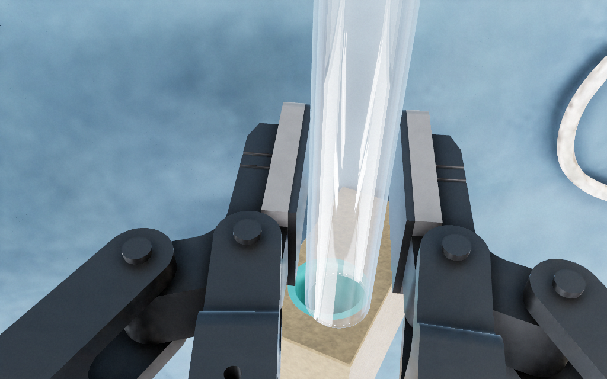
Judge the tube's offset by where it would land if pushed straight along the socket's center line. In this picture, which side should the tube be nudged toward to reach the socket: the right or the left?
It should be nudged toward the left.
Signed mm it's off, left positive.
-2.9 mm
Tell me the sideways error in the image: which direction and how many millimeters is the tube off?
Right, 2.9 mm
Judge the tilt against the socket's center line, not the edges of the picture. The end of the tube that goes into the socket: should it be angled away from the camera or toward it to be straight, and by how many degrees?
Toward the camera, 7.4°
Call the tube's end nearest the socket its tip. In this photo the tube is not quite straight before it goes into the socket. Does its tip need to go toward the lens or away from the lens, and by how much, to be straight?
Toward the lens, 7.4°
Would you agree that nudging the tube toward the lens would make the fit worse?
Yes
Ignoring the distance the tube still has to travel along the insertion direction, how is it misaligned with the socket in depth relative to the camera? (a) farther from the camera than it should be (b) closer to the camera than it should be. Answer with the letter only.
b
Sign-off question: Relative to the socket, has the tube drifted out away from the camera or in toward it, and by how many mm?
In toward the camera, 6.4 mm
